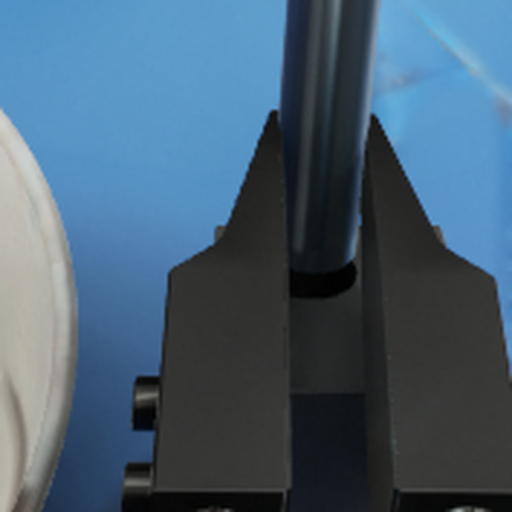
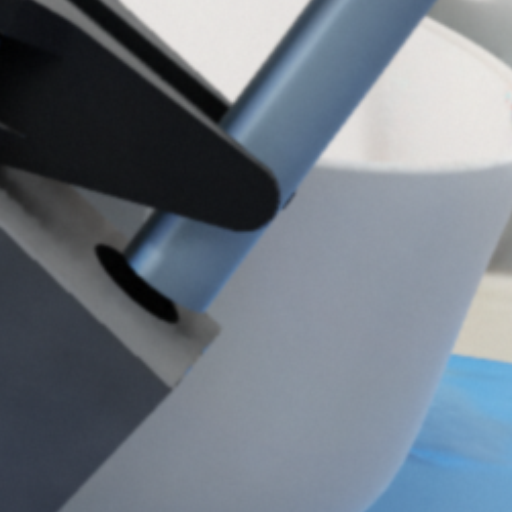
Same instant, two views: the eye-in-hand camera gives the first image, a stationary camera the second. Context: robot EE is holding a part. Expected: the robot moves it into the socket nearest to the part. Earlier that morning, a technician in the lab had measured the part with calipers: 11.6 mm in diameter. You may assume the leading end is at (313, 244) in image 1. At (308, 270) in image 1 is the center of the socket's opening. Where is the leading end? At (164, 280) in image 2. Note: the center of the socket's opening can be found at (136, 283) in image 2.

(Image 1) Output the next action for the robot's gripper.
Swing the part's back end 6 degrees farther from the camera, pivoting on its leading end. Shift the part 2 mm closer to the camera. Then slide it straight in.
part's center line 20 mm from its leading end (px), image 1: (323, 118)
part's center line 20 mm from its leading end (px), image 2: (267, 142)
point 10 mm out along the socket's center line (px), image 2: (194, 221)
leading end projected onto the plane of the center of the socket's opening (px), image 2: (149, 296)
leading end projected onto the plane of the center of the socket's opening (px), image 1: (311, 261)
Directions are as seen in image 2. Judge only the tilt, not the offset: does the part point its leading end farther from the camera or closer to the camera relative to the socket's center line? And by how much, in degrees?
1 degree closer
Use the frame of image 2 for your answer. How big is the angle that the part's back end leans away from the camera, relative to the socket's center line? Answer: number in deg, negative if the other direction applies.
1
